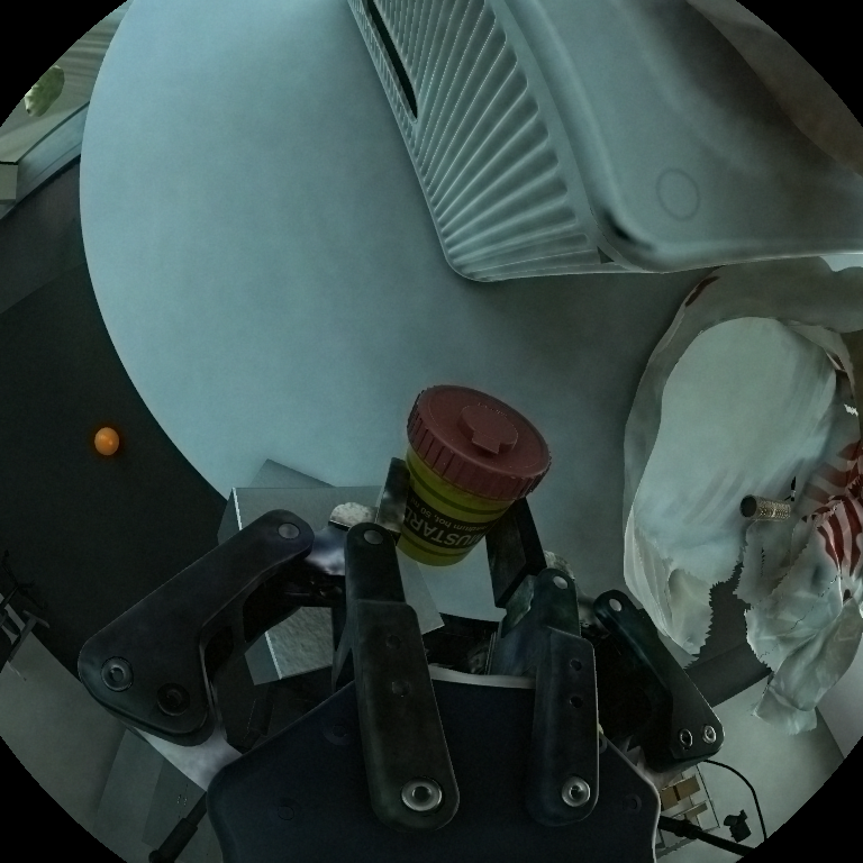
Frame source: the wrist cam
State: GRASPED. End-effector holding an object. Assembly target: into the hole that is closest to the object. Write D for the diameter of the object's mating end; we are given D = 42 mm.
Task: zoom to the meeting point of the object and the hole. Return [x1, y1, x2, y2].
[200, 300, 590, 690]
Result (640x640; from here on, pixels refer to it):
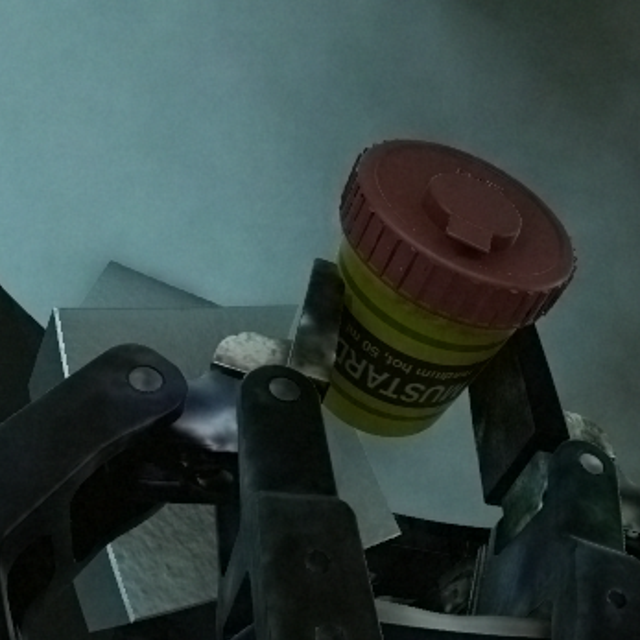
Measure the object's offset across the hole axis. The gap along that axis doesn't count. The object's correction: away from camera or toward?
Toward the camera.
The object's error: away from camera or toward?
Away from the camera.
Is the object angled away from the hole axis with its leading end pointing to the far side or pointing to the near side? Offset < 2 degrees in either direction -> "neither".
Far side
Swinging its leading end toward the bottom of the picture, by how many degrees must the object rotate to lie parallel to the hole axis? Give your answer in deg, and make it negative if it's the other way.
-15
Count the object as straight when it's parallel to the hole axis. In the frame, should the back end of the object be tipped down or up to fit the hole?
down
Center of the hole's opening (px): (271, 452)
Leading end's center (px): (375, 376)
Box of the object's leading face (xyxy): [302, 320, 444, 439]
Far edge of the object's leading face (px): (415, 343)
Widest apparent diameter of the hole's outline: 167 px
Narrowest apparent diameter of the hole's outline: 134 px
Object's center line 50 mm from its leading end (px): (462, 221)
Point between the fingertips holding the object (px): (410, 324)
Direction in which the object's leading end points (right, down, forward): [-0.35, 0.78, 0.52]
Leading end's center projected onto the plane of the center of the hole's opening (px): (303, 431)
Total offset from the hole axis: 13.6 mm
